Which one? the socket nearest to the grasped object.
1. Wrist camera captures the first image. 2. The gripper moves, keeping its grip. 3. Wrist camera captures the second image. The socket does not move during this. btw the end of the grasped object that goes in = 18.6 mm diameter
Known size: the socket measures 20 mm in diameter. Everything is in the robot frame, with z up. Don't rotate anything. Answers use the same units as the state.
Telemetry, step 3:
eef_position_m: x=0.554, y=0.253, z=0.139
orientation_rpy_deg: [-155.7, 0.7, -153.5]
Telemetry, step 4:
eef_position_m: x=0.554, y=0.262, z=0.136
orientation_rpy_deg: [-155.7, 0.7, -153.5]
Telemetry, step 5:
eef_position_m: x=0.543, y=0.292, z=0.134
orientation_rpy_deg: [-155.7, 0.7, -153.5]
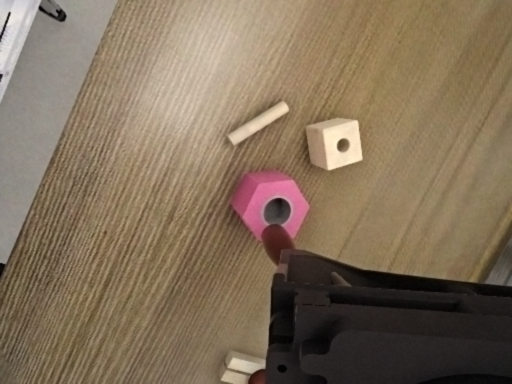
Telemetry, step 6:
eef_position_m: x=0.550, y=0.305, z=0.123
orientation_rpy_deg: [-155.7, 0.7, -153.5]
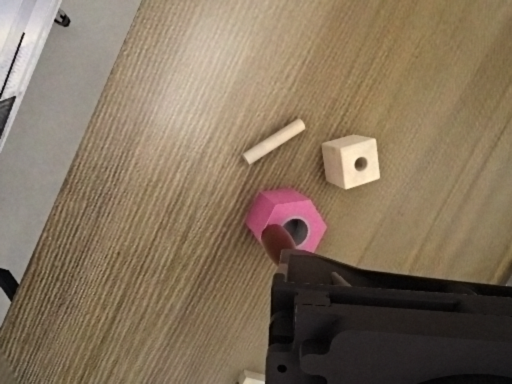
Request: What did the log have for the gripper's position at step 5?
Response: x=0.543, y=0.292, z=0.134
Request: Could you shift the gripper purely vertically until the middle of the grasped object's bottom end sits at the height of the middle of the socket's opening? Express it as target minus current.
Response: x=0.000, y=0.000, z=-0.001
